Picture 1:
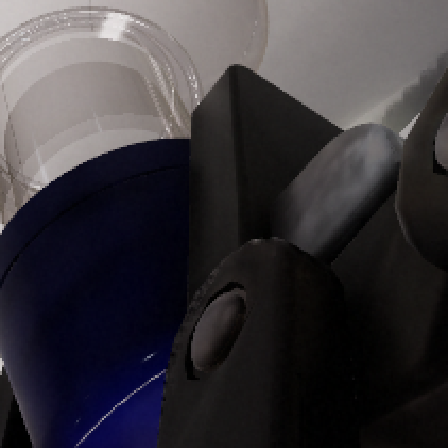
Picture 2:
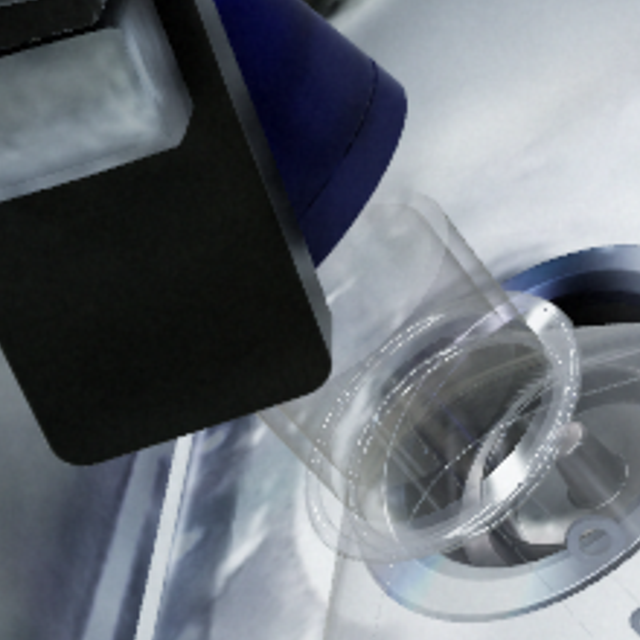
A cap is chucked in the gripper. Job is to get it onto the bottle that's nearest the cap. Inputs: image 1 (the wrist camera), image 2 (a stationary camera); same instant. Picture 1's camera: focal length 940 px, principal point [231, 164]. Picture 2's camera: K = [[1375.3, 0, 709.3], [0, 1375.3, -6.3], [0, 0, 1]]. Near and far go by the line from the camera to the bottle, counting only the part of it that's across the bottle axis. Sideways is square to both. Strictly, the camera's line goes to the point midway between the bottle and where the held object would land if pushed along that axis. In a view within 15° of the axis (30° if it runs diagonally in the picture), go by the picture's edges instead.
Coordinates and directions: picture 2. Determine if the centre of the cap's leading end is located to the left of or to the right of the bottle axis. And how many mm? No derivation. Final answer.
1.0 mm right
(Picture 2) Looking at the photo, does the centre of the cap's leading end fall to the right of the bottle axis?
Yes
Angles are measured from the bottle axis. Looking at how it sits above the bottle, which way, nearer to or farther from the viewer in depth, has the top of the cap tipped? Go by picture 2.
Away from the viewer
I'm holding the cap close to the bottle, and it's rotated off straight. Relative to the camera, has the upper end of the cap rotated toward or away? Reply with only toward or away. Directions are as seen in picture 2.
away
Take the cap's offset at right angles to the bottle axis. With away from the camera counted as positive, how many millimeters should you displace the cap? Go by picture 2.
2.1 mm
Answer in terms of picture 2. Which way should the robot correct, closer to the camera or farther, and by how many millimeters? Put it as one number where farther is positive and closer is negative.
+2.1 mm
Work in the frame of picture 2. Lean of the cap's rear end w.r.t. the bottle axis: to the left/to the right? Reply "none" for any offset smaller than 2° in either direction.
Left
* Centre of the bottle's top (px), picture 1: [117, 212]
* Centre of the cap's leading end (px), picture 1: [133, 253]
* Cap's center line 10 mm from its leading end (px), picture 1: [169, 328]
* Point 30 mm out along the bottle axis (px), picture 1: [185, 403]
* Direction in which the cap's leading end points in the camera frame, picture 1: [-0.42, -0.65, 0.63]
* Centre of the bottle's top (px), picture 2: [331, 287]
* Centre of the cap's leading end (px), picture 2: [284, 213]
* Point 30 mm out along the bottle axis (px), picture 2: [138, 59]
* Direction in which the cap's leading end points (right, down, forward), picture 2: [0.62, 0.65, 0.43]
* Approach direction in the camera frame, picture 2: [0.41, 0.75, 0.52]
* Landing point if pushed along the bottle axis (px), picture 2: [348, 288]
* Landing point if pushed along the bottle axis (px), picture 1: [112, 196]
